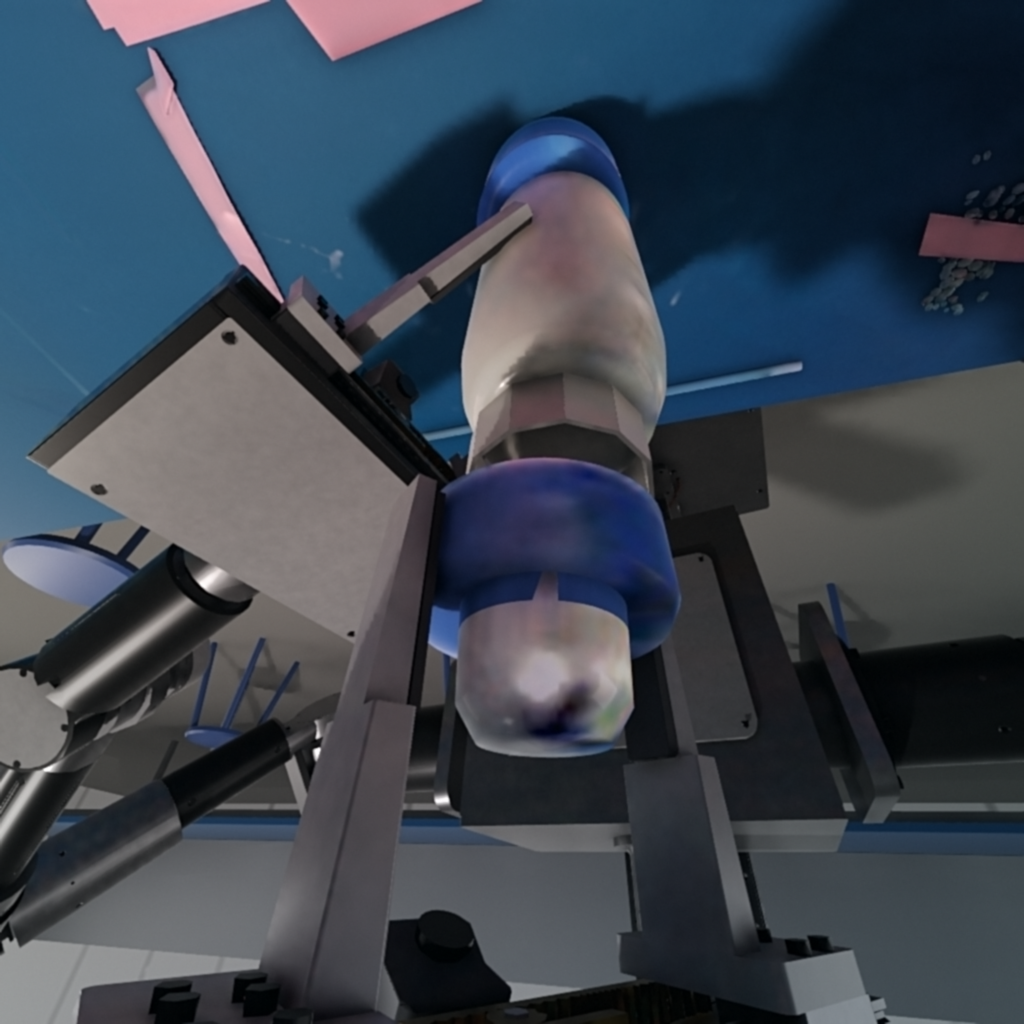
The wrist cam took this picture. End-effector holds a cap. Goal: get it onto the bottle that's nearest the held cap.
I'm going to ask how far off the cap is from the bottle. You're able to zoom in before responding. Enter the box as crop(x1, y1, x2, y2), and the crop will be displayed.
crop(180, 350, 720, 890)
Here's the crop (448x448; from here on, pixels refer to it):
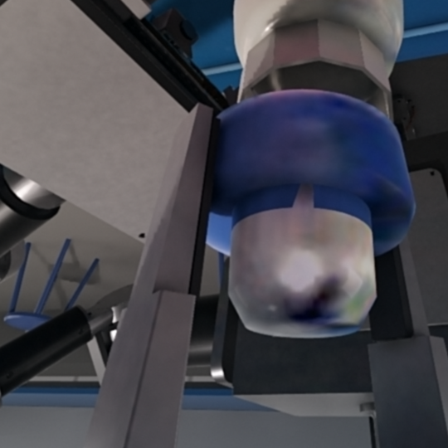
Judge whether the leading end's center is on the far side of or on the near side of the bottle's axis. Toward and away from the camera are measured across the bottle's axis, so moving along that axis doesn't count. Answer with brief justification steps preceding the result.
Leading end at [299, 156], bottle at [313, 120]
Gap along the axis ≈ 18.3 mm
Pushed straight on, it lands at [300, 114]
Its miss has a component of 6.4 px to the near side
Scale that way ≈ 2.02 px/mm
Offset = 6.4 / 2.02 = 3.2 mm
Final answer: near side
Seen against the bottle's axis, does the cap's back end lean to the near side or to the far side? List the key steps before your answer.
If it were straight, the cap would be seen about 52° from end-on
It's seen about 56° from end-on
Its back end leans 56 - 52 = 4° to the far side, so its leading end points to the near side
Final answer: far side
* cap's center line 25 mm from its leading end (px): [300, 234]
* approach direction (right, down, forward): [0.04, -0.75, 0.66]
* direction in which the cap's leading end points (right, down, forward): [0.03, -0.80, 0.60]
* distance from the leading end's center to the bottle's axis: 5.6 mm
